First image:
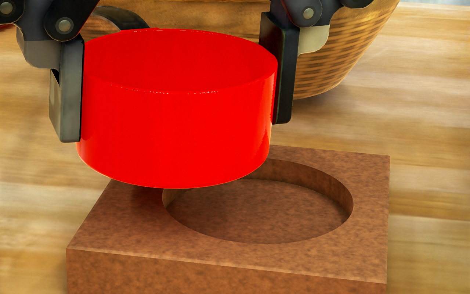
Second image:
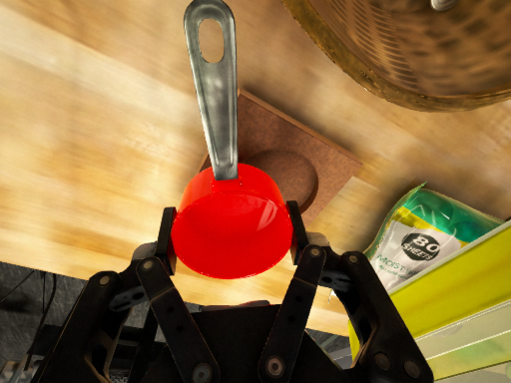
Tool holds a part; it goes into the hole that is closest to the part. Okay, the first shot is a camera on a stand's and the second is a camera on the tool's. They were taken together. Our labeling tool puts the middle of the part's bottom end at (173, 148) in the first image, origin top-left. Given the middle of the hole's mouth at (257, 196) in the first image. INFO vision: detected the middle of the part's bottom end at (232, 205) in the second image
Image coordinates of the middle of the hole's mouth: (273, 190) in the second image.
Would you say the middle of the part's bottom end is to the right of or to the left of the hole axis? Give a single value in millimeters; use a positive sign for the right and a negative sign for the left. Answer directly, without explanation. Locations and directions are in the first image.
-32
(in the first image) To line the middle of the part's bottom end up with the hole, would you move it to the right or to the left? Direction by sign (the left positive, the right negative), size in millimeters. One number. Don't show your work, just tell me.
-32
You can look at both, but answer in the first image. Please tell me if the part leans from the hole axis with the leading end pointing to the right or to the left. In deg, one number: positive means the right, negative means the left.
-1
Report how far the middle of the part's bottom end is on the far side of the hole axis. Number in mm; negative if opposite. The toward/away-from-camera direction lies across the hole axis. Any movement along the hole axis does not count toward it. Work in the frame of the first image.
-8
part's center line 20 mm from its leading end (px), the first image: (174, 97)
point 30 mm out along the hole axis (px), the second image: (279, 214)
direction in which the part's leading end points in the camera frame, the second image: [-0.09, -0.56, 0.82]
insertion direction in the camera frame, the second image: [-0.08, -0.56, 0.82]
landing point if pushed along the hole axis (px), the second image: (232, 188)
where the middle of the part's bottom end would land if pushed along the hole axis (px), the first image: (172, 204)
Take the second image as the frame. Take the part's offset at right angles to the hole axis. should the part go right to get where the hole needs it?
yes
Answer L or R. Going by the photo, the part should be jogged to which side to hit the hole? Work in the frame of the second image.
R
